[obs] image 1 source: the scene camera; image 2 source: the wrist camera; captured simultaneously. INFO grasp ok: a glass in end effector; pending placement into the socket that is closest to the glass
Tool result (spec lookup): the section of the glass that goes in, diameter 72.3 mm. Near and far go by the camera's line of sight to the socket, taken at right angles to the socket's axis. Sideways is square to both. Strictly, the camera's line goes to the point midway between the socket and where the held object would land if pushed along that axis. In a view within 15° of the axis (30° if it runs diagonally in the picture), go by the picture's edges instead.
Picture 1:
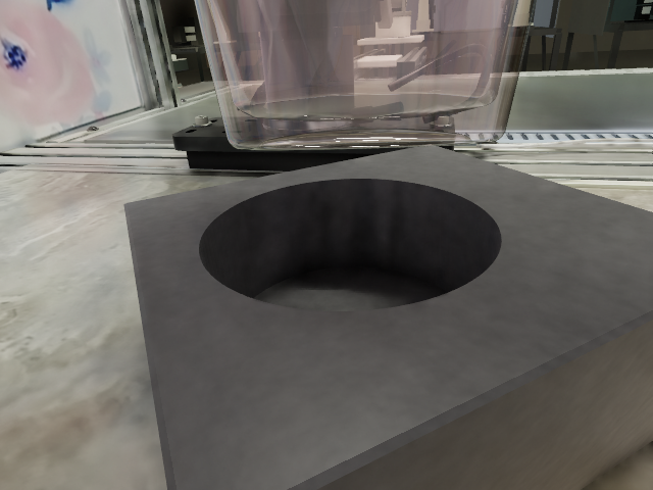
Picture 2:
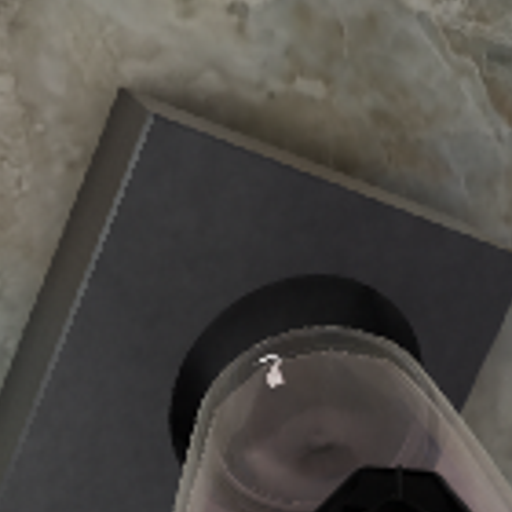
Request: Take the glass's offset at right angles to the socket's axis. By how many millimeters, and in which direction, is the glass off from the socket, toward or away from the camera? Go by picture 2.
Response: 4.3 mm toward the camera
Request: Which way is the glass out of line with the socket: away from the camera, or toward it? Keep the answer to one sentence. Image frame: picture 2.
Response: It is out of line toward the camera.
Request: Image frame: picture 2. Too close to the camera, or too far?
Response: Too close.
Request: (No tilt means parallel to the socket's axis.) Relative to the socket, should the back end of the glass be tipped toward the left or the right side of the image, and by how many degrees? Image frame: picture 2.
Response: Toward the right side, 16 degrees
